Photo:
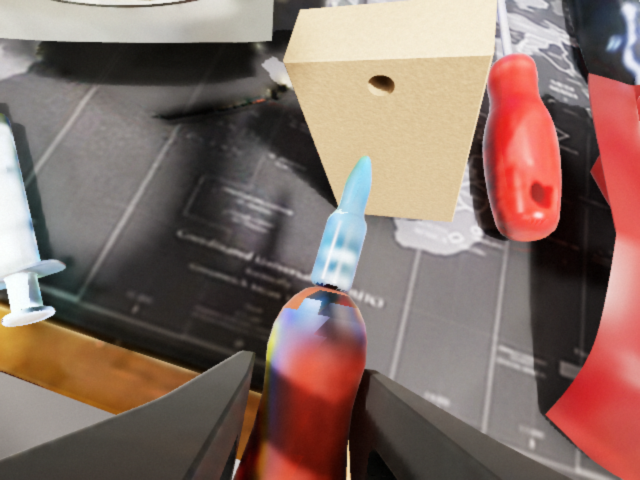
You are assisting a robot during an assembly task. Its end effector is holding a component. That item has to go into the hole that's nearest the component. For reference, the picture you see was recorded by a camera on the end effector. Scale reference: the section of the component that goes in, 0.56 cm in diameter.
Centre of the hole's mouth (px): [380, 85]
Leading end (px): [365, 156]
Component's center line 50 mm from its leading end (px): [312, 398]
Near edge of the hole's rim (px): [383, 75]
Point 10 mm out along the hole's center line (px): [374, 119]
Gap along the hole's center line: 20 mm
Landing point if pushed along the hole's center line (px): [380, 84]
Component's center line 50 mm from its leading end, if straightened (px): [315, 406]

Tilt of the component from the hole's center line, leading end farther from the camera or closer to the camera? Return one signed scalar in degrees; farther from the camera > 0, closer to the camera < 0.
-9.4

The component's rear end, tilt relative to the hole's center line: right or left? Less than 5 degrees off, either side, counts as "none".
none

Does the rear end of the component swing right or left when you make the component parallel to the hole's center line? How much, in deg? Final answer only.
Right, 1.0 degrees

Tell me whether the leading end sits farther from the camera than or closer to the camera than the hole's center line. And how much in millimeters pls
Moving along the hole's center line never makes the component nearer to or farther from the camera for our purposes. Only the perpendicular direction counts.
0 mm

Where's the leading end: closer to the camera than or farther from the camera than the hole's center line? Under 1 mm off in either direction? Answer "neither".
neither
